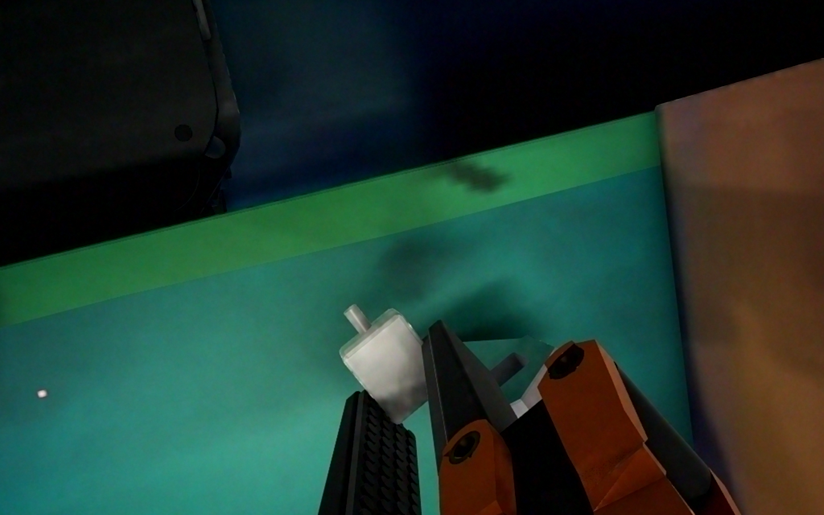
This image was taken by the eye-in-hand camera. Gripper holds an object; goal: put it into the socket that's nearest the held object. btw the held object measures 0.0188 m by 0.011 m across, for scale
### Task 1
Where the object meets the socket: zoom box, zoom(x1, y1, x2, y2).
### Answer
zoom(310, 195, 630, 515)
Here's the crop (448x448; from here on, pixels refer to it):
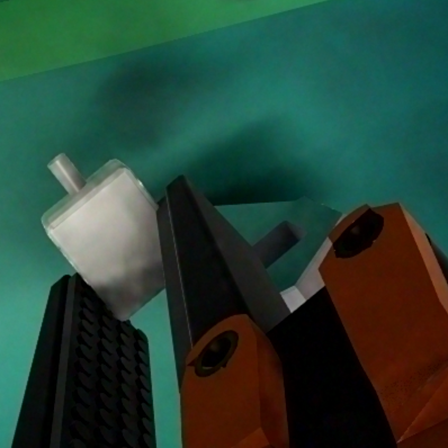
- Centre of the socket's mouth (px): (257, 258)
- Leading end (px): (155, 284)
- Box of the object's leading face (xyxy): [111, 246, 201, 327]
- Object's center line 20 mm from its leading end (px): (91, 204)
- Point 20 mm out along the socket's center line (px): (202, 185)
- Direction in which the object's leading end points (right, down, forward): [0.60, 0.78, 0.17]
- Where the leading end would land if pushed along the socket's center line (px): (201, 344)

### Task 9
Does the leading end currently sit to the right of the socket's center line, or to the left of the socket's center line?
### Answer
Left

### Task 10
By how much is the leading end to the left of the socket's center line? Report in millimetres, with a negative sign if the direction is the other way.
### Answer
+19.2

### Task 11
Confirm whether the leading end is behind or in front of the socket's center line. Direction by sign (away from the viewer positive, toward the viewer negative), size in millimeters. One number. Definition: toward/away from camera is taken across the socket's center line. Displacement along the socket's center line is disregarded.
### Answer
-15.6

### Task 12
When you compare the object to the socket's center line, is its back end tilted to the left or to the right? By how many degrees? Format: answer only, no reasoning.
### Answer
0°

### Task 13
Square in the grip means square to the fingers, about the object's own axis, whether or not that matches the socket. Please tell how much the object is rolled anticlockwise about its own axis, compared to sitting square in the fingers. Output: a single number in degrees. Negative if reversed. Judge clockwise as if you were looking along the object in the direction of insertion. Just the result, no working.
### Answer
+14

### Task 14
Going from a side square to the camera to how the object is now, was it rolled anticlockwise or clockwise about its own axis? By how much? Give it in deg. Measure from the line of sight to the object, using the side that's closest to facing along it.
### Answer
0°

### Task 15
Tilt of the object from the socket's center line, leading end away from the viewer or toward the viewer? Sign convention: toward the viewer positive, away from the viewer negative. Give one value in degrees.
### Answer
-1
